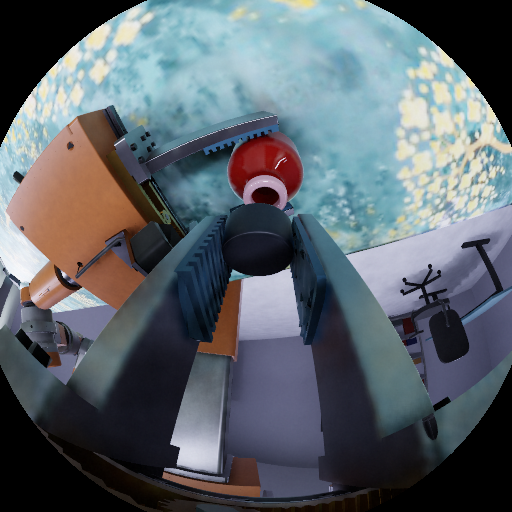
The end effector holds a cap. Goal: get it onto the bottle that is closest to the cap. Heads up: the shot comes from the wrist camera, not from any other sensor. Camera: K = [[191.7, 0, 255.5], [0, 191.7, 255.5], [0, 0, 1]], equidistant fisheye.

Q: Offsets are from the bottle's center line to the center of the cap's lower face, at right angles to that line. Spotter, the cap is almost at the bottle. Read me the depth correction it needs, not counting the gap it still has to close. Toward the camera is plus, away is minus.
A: -3.0 mm
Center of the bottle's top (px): (264, 200)
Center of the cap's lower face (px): (258, 229)
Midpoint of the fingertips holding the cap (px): (259, 242)
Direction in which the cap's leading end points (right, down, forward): [0.04, -0.78, 0.62]
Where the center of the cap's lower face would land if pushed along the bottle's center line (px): (260, 194)
